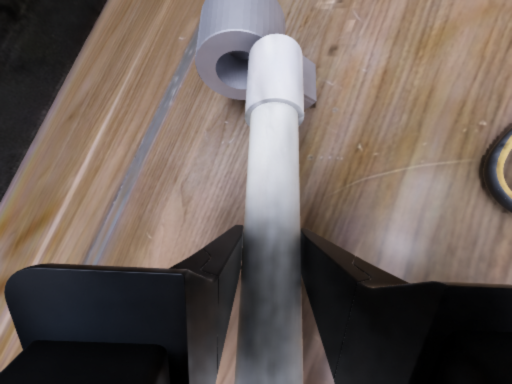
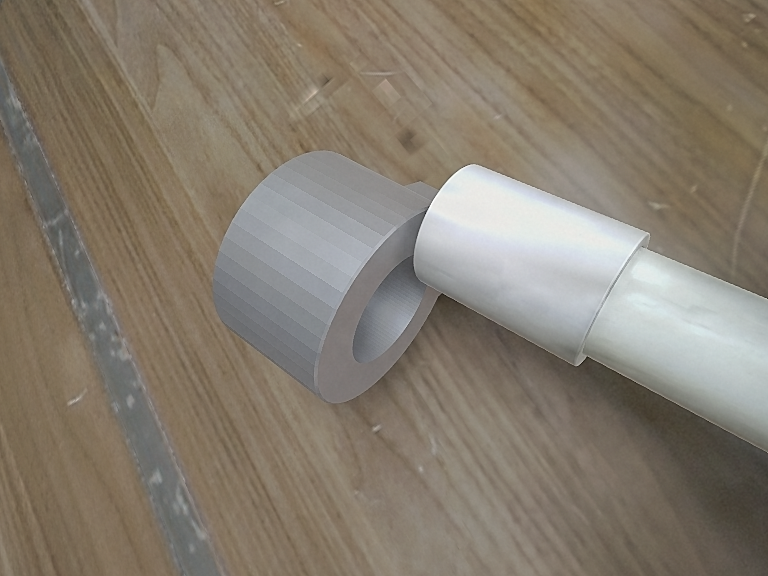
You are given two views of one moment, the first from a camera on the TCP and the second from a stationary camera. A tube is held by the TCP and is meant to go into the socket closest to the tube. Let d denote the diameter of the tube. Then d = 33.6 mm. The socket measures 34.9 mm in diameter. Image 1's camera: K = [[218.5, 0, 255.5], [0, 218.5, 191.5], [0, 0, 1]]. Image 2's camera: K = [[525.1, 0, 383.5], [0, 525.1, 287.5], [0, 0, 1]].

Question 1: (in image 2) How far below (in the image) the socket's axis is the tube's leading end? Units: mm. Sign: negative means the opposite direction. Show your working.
Leading end at x=451, y=225, socket at x=393, y=309
Gap along the axis ≈ 3.8 mm
Pushed straight in, it lands at x=439, y=219
Its miss has a component of 101.1 px up in the image
Scale that way ≈ 3.68 px/mm
Offset = 101.1 / 3.68 = 27.5 mm
Final answer: -27.5
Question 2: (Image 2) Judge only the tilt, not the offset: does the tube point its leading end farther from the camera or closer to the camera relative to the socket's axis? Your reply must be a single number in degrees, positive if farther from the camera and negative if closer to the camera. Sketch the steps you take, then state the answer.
If it were straight, the tube would be seen about 70° from end-on
It's seen about 66° from end-on
Its tail end leans 70 - 66 = 4° closer to the camera, so its leading end points farther from the camera
Final answer: 4
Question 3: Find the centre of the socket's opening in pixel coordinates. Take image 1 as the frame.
x=240, y=72
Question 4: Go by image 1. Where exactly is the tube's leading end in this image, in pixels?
x=275, y=59
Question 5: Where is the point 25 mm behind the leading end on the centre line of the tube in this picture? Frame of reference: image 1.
x=274, y=91
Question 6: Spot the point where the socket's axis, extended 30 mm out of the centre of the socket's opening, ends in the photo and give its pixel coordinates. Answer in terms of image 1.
x=238, y=109
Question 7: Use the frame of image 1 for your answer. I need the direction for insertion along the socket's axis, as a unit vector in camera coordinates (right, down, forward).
[0.04, -0.97, 0.24]
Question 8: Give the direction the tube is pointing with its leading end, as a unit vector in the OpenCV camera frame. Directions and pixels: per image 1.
[0.04, -0.95, 0.31]
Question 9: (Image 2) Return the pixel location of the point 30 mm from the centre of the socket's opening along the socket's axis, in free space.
x=486, y=368
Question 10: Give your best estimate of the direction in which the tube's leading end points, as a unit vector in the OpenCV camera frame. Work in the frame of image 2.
[-0.77, -0.45, 0.46]
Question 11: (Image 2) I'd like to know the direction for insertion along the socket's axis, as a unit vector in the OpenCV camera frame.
[-0.78, -0.48, 0.39]
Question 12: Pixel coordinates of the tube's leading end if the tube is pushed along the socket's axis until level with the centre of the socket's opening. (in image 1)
x=275, y=54
